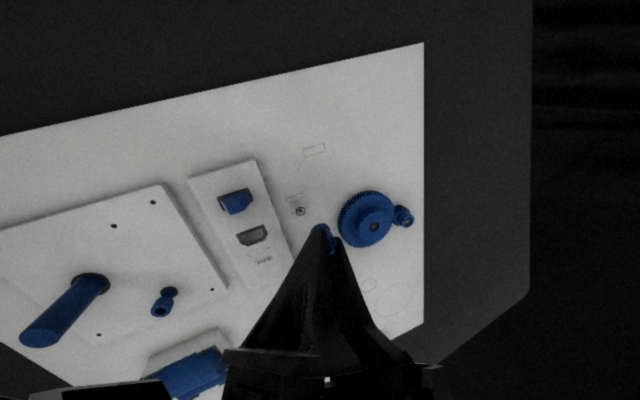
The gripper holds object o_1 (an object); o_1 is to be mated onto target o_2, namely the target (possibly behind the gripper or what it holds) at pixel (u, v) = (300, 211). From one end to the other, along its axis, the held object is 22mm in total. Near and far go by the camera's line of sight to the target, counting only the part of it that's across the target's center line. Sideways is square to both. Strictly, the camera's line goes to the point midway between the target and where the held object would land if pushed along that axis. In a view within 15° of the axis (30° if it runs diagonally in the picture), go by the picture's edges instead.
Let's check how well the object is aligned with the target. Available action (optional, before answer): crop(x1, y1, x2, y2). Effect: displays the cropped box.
crop(270, 190, 370, 290)
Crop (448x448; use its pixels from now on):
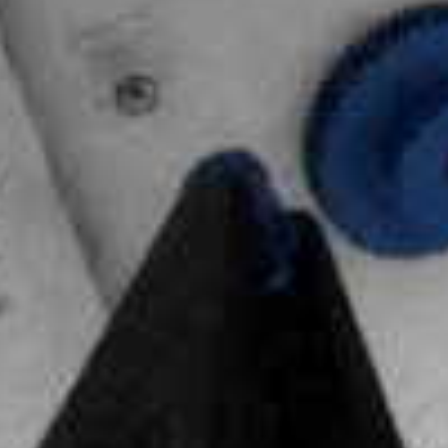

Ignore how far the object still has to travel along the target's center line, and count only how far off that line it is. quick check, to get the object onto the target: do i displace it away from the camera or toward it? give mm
toward the camera, 6.0 mm

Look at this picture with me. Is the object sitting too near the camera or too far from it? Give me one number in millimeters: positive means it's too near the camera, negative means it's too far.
-6.0 mm

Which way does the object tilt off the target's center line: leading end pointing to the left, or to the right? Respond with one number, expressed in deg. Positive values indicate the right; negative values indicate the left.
-0.3

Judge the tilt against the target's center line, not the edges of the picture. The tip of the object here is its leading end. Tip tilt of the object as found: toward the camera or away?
As found, the tip is tilted 11.3° toward the camera.
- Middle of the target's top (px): [137, 97]
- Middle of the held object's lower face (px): [221, 183]
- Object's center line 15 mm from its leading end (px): [259, 246]
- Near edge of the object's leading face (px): [205, 154]
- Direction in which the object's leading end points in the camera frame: [-0.38, -0.50, 0.77]
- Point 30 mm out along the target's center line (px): [179, 175]
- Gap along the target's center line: 29.2 mm
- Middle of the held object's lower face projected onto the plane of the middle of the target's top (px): [175, 107]
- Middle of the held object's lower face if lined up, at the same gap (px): [178, 172]
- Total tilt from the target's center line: 11.3 degrees
